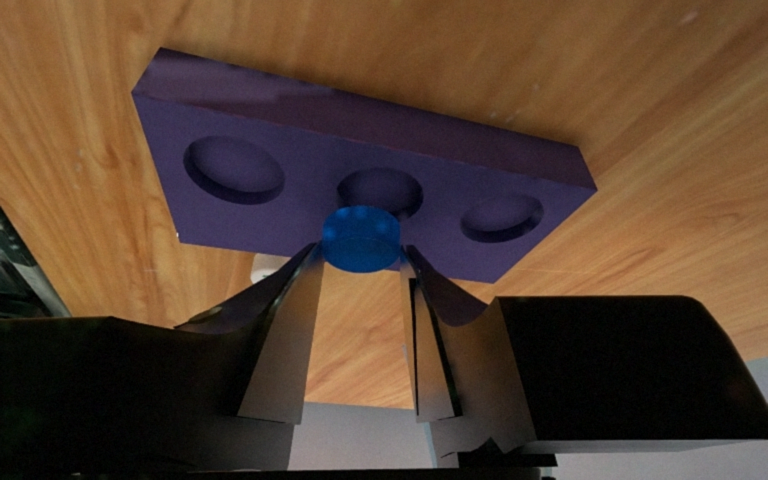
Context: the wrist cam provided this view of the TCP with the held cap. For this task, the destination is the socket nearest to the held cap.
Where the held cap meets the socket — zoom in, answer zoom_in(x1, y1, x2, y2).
zoom_in(250, 100, 480, 330)
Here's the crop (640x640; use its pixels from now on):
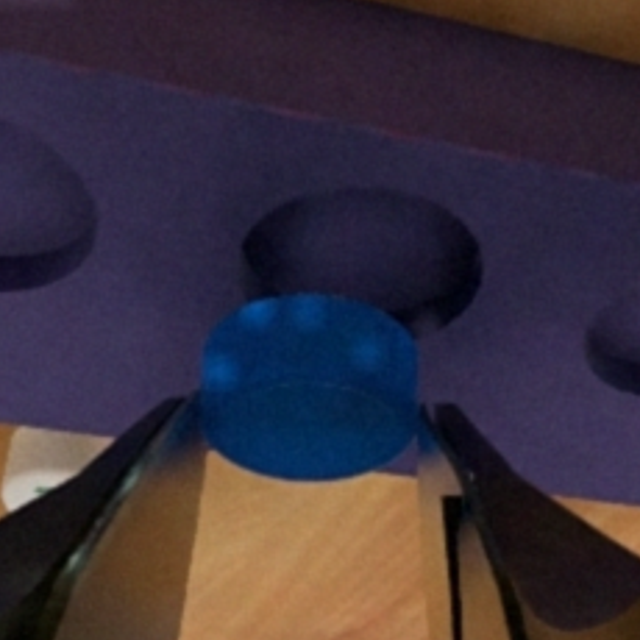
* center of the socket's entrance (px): (359, 275)
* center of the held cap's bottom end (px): (311, 361)
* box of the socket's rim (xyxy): [237, 186, 482, 349]
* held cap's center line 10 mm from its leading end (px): (309, 421)
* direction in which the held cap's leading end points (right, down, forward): [-0.02, -0.83, 0.56]
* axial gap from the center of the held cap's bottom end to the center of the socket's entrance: 13.9 mm
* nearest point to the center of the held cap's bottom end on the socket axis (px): (360, 351)
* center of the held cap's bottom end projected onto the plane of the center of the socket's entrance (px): (313, 286)

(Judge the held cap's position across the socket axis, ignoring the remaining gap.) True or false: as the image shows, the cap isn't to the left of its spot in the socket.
False

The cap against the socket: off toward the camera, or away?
away

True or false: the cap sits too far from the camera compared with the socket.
True

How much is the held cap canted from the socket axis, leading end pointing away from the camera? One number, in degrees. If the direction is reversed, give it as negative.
0
